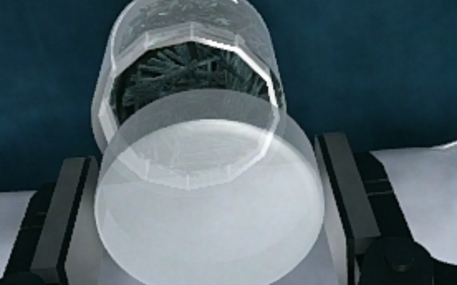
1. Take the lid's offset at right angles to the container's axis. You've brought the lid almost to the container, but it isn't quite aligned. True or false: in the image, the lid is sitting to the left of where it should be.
False

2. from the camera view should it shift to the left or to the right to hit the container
to the left

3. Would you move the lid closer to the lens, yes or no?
Yes

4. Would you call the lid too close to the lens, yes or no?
No
